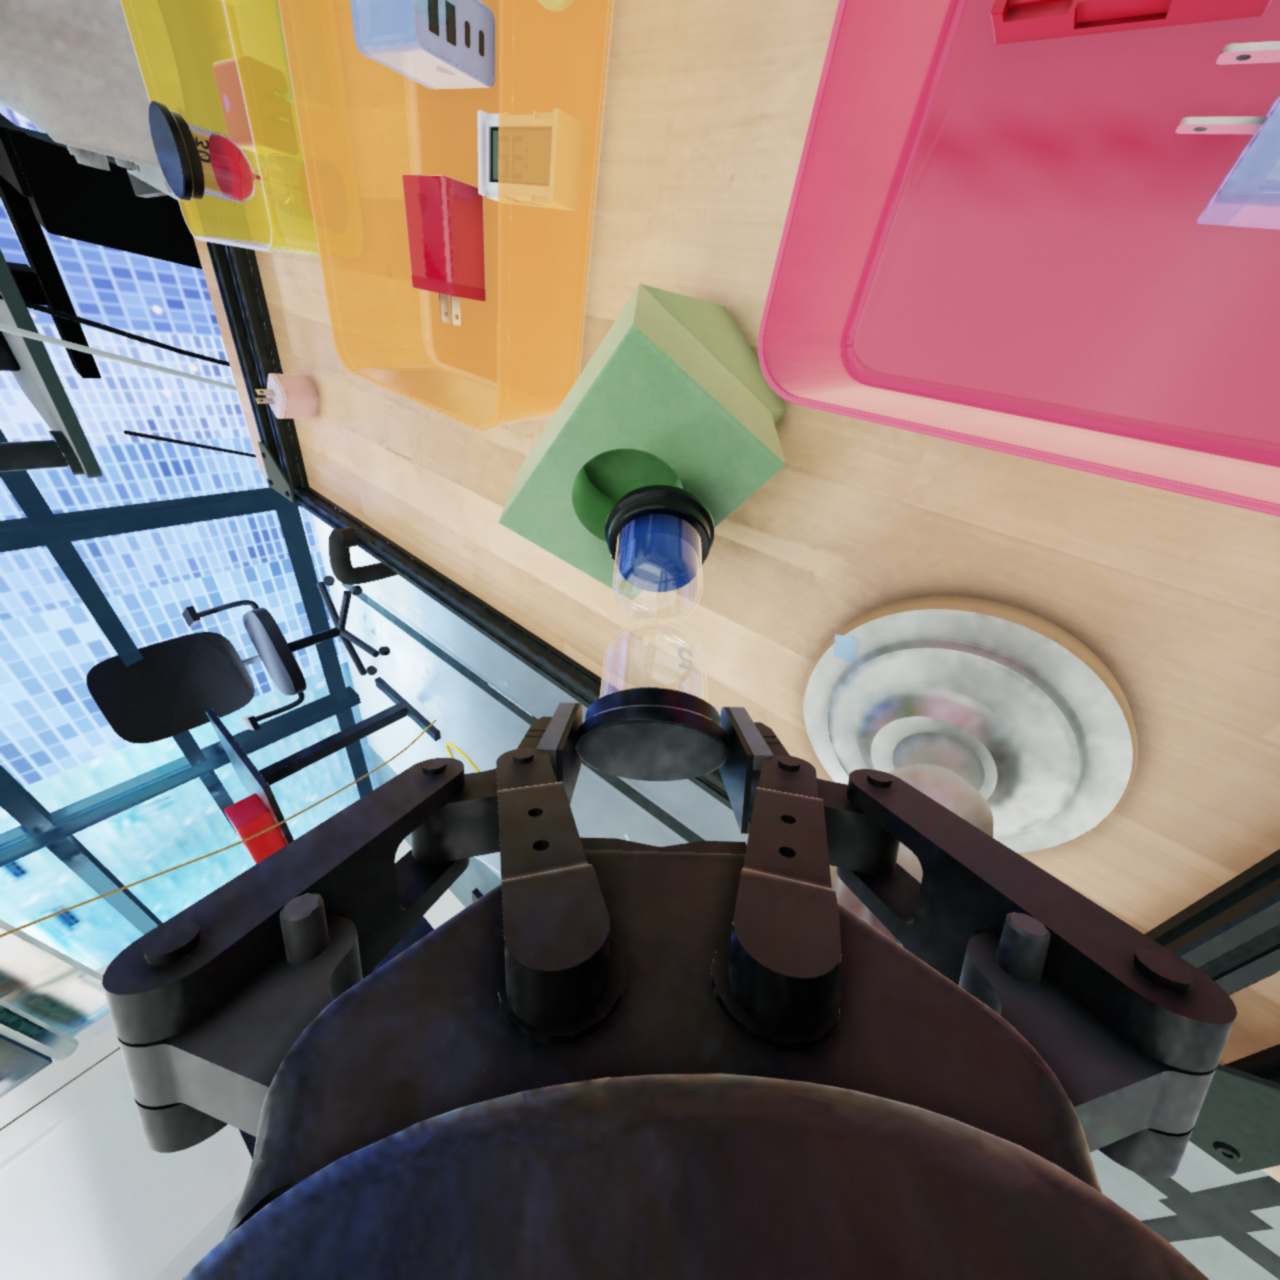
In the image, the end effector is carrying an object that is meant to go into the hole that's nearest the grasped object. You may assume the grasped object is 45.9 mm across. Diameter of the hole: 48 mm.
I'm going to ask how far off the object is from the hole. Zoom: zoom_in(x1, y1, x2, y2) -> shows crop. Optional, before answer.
zoom_in(500, 360, 960, 820)
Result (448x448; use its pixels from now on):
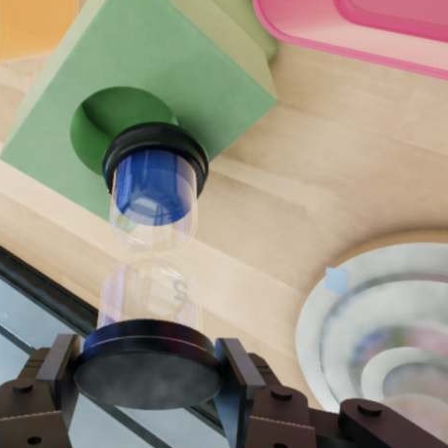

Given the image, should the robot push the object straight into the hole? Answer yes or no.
No. Swing the object's back end 3.6° to the near side, pivoting on its leading end. Move the object 14.2 mm left and 6.9 mm to the near side. Then push it straight in.
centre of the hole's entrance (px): (124, 138)
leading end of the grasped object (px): (155, 165)
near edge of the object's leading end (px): (159, 120)
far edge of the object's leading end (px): (151, 202)
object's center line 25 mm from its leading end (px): (153, 206)
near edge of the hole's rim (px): (126, 86)
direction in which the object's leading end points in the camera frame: [0.05, -0.81, 0.59]
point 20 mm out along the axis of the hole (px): (121, 166)
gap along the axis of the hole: 8.5 mm
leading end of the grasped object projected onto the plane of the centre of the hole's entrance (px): (155, 153)
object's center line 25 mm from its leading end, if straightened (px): (154, 203)
